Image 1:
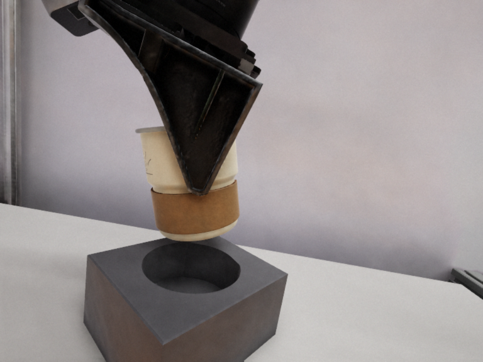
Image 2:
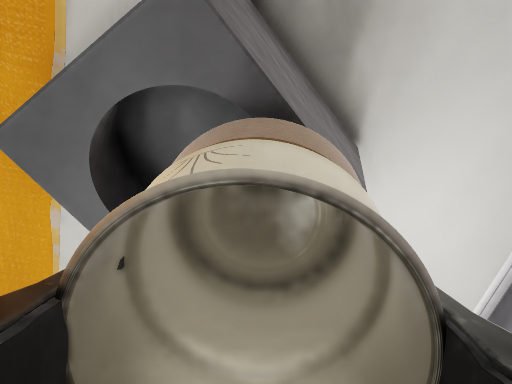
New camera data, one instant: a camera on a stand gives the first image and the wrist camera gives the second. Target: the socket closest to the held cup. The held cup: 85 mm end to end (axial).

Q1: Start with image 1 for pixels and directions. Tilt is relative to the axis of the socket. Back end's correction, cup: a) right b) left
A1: a
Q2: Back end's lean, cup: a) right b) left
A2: b
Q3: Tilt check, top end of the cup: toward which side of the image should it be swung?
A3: Right
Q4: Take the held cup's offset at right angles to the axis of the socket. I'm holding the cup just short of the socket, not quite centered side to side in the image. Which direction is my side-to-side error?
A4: Rightward.
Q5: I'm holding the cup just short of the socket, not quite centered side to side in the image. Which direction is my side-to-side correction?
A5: Leftward.
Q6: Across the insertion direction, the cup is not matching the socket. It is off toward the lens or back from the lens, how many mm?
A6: Back from the lens, 31 mm.
